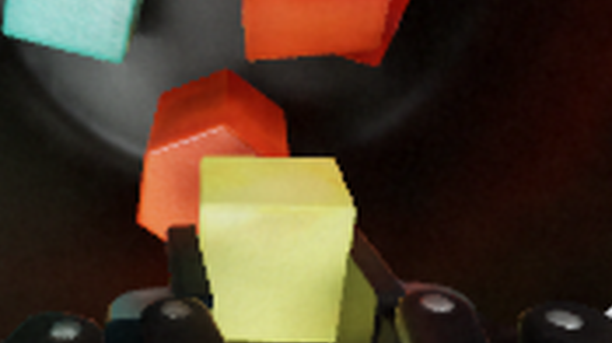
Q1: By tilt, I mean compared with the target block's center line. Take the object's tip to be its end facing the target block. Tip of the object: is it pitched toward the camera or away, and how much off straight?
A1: Away, 5°

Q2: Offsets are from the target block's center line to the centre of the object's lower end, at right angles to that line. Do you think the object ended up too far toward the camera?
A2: Yes

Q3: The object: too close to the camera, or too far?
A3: Too close

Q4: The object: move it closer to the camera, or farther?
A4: Farther

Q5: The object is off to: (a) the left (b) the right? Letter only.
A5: b

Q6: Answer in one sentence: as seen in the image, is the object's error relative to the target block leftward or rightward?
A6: Its error is rightward.
